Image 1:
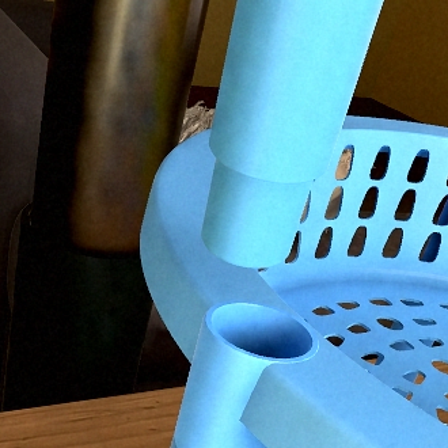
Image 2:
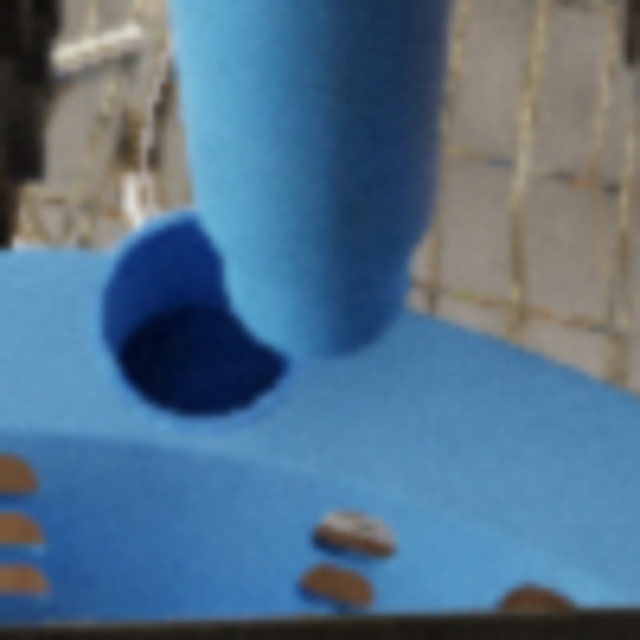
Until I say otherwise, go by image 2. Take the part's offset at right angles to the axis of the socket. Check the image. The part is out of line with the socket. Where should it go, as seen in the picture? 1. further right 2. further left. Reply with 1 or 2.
2
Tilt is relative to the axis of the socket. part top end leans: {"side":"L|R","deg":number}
{"side":"L","deg":6}
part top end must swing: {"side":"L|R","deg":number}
{"side":"R","deg":6}
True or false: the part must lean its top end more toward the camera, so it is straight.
True
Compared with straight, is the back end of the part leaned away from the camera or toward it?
Away from the camera
